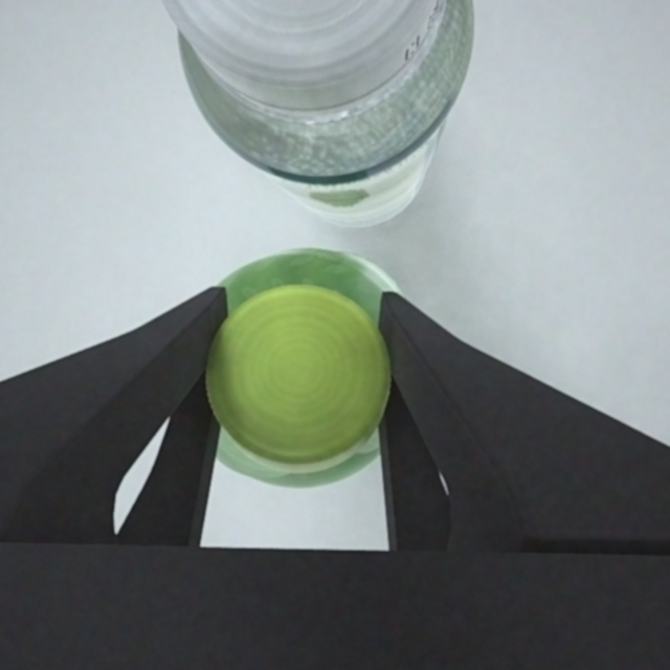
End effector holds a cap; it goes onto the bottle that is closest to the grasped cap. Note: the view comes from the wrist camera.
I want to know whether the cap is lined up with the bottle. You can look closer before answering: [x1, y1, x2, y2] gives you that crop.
[80, 180, 480, 580]
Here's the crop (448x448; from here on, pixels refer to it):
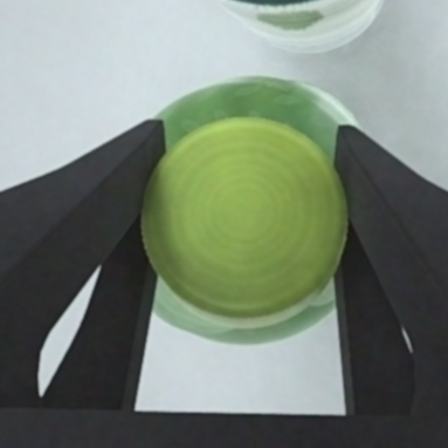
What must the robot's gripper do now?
Swing the cap's back end 5° to the left and 24° toward the bottom of the picture, pivoting on its leading end. Move the cap 9 mm to the left and 7 mm toward the bottom of the picture. Then slide it straight on.
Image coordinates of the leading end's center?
(247, 229)
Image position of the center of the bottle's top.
(202, 261)
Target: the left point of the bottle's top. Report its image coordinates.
(127, 259)
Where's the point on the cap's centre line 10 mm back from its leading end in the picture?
(244, 214)
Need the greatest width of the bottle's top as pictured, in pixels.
152
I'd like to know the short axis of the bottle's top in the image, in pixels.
145
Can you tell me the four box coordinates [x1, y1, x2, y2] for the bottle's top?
[128, 185, 277, 334]
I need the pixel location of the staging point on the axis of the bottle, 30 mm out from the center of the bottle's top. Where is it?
(157, 316)
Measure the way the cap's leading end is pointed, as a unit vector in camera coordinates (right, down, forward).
[-0.02, 0.30, 0.95]
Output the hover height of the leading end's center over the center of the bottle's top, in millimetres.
8
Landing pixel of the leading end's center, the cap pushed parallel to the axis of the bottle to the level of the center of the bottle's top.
(253, 221)
